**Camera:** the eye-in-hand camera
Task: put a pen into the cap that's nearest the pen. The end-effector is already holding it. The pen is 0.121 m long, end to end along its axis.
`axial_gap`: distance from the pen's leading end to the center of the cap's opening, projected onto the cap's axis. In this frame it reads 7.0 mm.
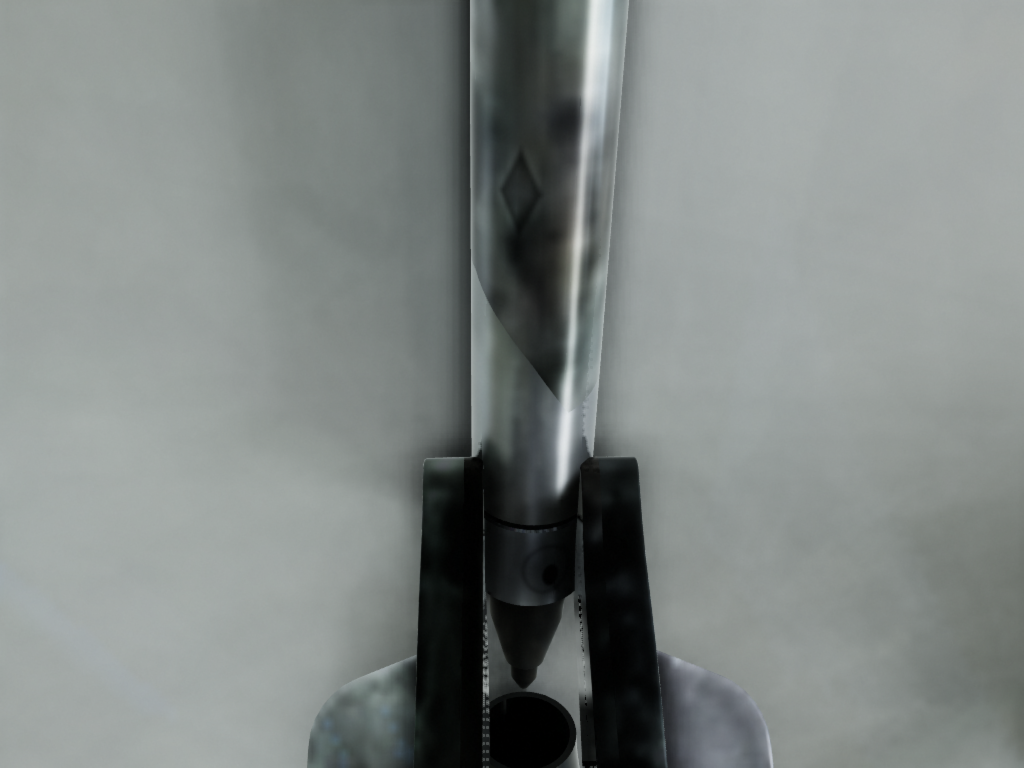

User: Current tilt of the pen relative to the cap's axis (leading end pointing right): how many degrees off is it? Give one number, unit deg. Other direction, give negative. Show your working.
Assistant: Leading end at (523, 685)
50 mm back along its center line: (534, 402)
If it were straight, that would be at (527, 396)
The difference has a component of 7.1 px right
At about 8.1 px/mm, that's 7.1 / 8.1 = 0.9 mm
Its rear end leans asin(0.9 / 50) = 1° that way, so its leading end points left
So: -1
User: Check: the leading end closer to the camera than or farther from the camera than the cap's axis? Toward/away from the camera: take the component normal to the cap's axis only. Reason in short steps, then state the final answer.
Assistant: Leading end at (523, 685), cap at (524, 731)
Gap along the axis ≈ 7.0 mm
Pushed straight in, it lands at (523, 718)
Its miss has a component of 13.4 px farther from the camera
Scale that way ≈ 5.29 px/mm
Offset = 13.4 / 5.29 = 2.5 mm
So: farther
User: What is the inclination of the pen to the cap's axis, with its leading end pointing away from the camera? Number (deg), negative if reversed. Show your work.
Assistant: If it were straight, the pen would be seen about 43° from end-on
It's seen about 41° from end-on
Its rear end leans 43 - 41 = 2° closer to the camera, so its leading end points farther from the camera
So: +2
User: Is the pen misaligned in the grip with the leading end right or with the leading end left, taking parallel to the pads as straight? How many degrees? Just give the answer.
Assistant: 1° left
